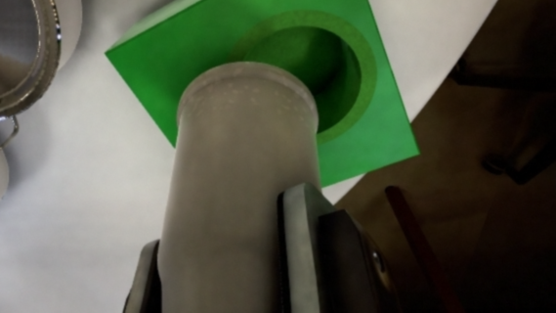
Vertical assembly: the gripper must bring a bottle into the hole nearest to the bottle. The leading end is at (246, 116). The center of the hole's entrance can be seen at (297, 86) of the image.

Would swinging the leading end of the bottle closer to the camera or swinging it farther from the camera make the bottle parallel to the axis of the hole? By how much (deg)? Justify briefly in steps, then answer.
Leading end at (246, 116)
50 mm back along its center line: (242, 270)
If it were straight, that would be at (246, 242)
The difference has a component of 33.0 px farther from the camera
At about 3.13 px/mm, that's 33.0 / 3.13 = 10.5 mm
Its rear end leans asin(10.5 / 50) = 12° that way, so its leading end points closer to the camera
Answer: 12° farther

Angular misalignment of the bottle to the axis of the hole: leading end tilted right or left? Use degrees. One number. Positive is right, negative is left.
3

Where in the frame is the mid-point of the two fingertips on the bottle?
(240, 225)

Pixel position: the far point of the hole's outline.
(302, 137)

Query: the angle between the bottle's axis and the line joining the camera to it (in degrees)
44

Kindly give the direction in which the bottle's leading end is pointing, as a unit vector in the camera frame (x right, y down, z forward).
[0.05, -0.66, 0.75]

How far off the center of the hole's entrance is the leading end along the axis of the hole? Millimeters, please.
19.0 mm
